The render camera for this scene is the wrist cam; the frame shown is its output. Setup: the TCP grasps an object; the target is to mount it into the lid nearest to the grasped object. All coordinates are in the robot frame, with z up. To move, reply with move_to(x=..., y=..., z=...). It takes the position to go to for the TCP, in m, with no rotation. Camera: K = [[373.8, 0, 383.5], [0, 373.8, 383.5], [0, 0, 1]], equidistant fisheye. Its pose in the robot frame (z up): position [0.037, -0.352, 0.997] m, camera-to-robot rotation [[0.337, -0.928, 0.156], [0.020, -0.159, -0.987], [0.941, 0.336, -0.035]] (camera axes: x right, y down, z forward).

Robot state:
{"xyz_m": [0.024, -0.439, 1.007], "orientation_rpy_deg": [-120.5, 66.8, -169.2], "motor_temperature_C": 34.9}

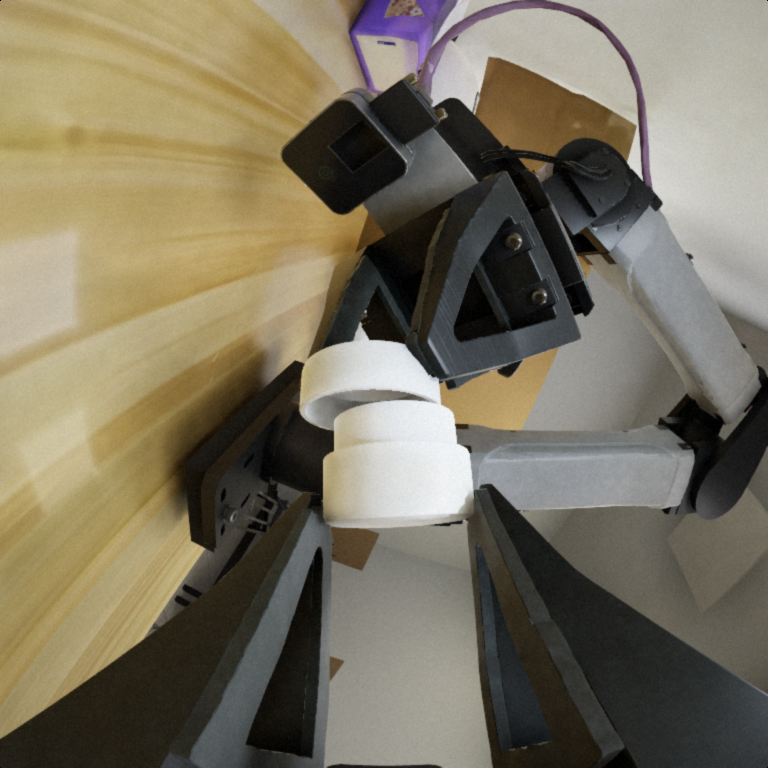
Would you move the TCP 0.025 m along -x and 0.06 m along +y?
move_to(x=-0.001, y=-0.379, z=1.007)
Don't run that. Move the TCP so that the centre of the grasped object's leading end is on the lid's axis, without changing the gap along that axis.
move_to(x=0.022, y=-0.437, z=1.002)
